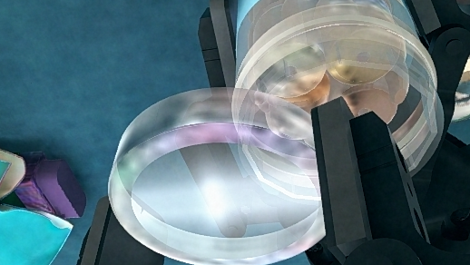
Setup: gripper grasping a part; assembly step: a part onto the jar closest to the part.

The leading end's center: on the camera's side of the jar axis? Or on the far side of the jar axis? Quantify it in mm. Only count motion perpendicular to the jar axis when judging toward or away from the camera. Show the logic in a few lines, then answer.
Leading end at (227, 175), jar at (339, 141)
Gap along the axis ≈ 8.3 mm
Pushed straight on, it lands at (228, 152)
Its miss has a component of 3.7 px away from the camera
Scale that way ≈ 2.72 px/mm
Offset = 3.7 / 2.72 = 1.4 mm
So: 1.4 mm to the far side

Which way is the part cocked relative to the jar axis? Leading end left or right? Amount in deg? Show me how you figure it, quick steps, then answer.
Leading end at (227, 175)
10 mm back along its center line: (225, 206)
If it were straight, that would be at (225, 206)
The difference has a component of 0.1 px left
At about 4.13 px/mm, that's 0.1 / 4.13 = 0.0 mm
Its tail end leans asin(0.0 / 10) = 0° that way
So: 0°

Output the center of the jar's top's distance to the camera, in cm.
12.3 cm
